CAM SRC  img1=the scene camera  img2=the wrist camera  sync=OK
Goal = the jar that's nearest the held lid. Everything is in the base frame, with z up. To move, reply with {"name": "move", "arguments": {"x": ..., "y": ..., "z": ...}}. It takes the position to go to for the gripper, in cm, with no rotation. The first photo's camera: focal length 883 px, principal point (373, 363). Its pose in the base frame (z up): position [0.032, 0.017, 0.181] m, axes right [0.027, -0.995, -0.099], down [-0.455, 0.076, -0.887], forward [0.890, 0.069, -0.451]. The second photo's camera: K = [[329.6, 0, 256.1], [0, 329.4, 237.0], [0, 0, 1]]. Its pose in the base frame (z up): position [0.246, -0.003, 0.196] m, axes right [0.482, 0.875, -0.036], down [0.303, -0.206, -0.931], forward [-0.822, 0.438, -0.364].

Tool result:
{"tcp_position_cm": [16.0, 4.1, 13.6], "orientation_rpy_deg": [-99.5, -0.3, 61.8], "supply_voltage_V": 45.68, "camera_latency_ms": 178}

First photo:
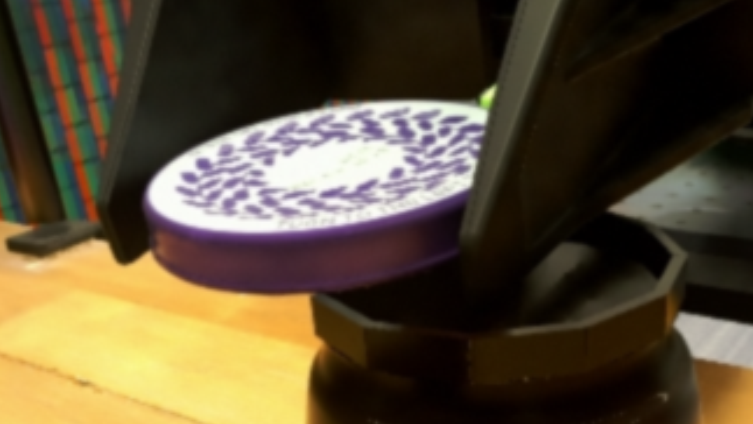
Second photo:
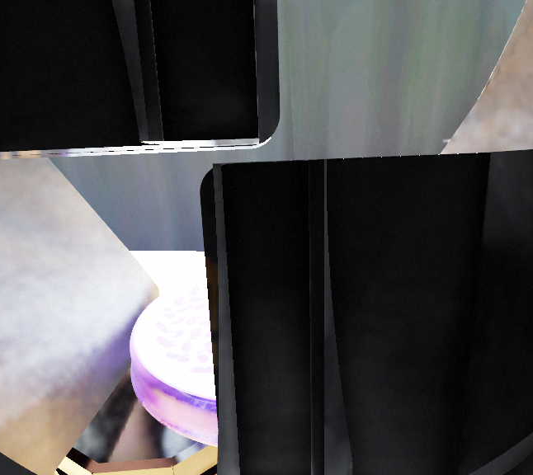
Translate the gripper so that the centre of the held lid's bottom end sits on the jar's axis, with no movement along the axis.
{"name": "move", "arguments": {"x": 14.7, "y": 1.7, "z": 13.6}}

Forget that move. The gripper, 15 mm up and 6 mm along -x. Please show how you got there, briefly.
Now at [16.0, 4.1, 13.6]
Move by [-0.6, 0.0, 1.5]
x: 16.0 - 0.6 = 15.4
y: 4.1 + 0.0 = 4.1
z: 13.6 + 1.5 = 15.1
=> {"name": "move", "arguments": {"x": 15.4, "y": 4.1, "z": 15.1}}

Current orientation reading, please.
[-99.5, -0.3, 61.8]
